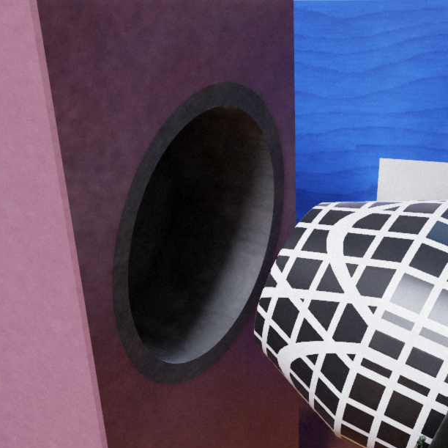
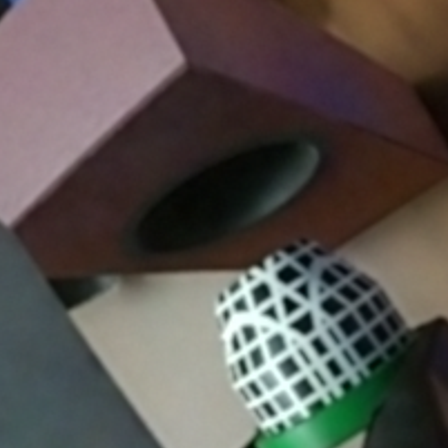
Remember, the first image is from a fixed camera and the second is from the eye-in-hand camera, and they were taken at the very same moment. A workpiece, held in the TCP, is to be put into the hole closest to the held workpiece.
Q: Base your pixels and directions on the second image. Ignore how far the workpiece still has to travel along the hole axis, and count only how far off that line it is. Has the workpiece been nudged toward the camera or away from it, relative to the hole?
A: Away from it
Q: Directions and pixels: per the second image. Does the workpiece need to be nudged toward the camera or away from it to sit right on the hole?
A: Toward it
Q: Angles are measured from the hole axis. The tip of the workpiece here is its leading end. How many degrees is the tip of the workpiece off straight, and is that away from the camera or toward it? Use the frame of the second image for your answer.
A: 10°, toward the camera
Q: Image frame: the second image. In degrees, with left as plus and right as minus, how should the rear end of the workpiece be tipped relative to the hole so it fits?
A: +8°
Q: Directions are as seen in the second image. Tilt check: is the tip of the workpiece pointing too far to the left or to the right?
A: left
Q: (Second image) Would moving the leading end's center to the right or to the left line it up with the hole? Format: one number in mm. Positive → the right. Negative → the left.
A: 0.5
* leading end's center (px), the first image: (292, 275)
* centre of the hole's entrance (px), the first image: (208, 238)
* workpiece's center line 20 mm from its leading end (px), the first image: (415, 329)
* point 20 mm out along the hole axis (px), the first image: (316, 265)
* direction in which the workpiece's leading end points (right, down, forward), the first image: [-0.79, -0.40, 0.46]
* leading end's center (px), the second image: (260, 269)
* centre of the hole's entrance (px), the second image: (227, 200)
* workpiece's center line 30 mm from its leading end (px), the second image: (339, 382)
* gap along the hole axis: 16.6 mm
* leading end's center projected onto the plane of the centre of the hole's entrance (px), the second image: (227, 205)
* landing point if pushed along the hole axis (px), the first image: (204, 252)
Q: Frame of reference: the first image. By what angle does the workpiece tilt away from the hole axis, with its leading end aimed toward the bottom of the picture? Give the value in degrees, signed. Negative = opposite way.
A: -9
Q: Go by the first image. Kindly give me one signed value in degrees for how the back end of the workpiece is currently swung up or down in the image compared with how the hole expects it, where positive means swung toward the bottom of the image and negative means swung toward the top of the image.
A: +9°
